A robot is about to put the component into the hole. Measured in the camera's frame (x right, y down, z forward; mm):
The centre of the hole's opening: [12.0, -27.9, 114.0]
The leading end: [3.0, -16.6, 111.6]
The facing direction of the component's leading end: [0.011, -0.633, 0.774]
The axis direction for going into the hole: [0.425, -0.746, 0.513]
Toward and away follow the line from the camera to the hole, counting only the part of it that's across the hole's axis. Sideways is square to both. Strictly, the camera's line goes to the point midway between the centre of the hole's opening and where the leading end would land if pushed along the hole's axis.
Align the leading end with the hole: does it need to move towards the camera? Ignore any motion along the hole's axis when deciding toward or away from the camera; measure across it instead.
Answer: Yes

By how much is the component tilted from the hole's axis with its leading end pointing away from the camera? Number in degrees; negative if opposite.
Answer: +24

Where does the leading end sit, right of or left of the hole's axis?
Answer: Left

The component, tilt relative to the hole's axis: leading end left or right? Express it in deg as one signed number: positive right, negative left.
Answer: -16
